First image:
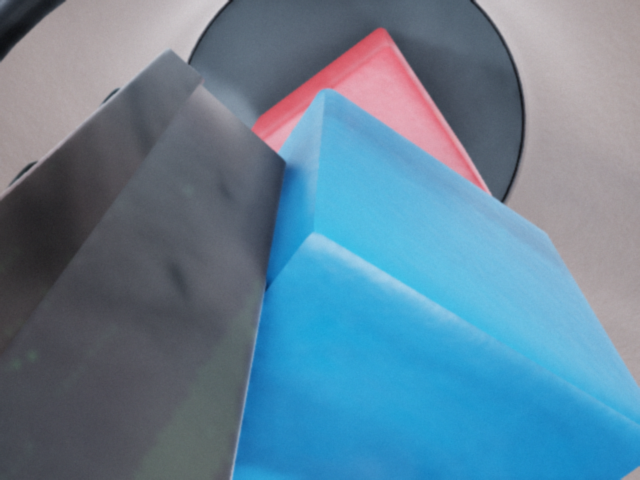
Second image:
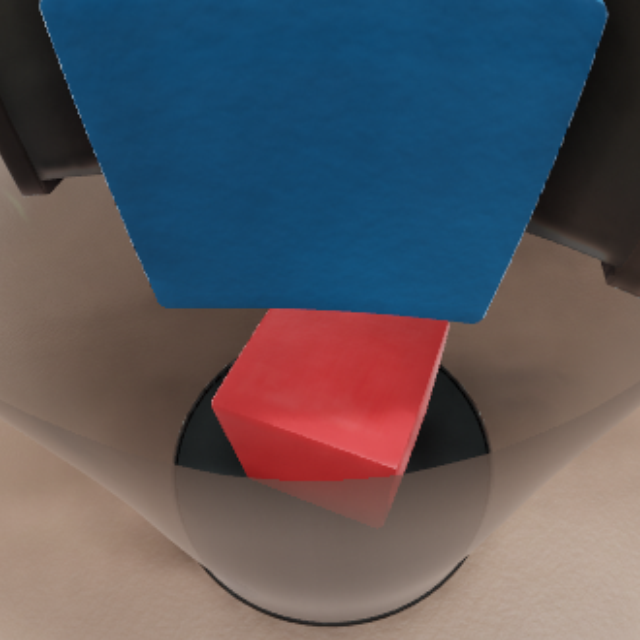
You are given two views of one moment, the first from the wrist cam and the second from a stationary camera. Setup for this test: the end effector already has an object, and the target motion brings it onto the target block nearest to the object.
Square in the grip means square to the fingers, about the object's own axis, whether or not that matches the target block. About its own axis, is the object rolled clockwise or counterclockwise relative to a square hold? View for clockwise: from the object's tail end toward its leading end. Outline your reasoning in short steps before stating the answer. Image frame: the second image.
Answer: Across its leading end, its midline runs from (191, 215) to (460, 227)
Square in the fingers, that would run from (198, 200) to (462, 242)
So it's rolled about 11° counterclockwise
Answer: Counterclockwise

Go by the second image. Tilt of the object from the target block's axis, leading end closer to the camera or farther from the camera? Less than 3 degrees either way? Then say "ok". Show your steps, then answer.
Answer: If it were straight, the object would be seen about 57° from end-on
It's seen about 52° from end-on
Its tail end leans 57 - 52 = 5° closer to the camera, so its leading end points farther from the camera
Answer: Farther

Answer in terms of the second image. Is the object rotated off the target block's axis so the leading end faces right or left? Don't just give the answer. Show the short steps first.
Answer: Leading end at (325, 213)
20 mm back along its center line: (326, 68)
If it were straight, that would be at (312, 64)
The difference has a component of 14.0 px right
At about 10.17 px/mm, that's 14.0 / 10.17 = 1.4 mm
Its tail end leans asin(1.4 / 20) = 4° that way, so its leading end points left
Answer: Left

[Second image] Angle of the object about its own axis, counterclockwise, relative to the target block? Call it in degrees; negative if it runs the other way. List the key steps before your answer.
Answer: Across its leading end, its midline runs from (191, 215) to (460, 227)
Matched to the target block, that would run from (207, 190) to (459, 255)
So it's rolled about 20° counterclockwise
Answer: 20
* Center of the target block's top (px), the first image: (363, 185)
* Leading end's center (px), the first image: (360, 261)
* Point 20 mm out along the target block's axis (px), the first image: (364, 228)
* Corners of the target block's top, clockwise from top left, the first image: (225, 163), (390, 41), (499, 206), (340, 304)
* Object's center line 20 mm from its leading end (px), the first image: (365, 361)
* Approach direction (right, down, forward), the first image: [0.06, -0.40, 0.91]
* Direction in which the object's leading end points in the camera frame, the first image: [0.03, -0.49, 0.87]
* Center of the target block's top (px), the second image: (336, 355)
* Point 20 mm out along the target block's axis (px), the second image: (332, 270)
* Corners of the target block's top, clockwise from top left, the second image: (289, 273), (452, 317), (398, 472), (205, 403)
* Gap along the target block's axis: 30.6 mm
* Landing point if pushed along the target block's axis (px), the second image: (334, 357)
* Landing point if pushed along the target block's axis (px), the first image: (359, 186)

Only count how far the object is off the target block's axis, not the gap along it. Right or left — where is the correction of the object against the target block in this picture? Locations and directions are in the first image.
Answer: Right

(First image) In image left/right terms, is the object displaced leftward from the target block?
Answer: Yes

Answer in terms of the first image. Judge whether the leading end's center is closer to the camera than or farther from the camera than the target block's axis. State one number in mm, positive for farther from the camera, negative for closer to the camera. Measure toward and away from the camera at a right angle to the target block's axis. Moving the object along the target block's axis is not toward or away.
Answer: 0.3

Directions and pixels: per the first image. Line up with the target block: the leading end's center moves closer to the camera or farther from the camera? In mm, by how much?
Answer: 0.3 mm closer
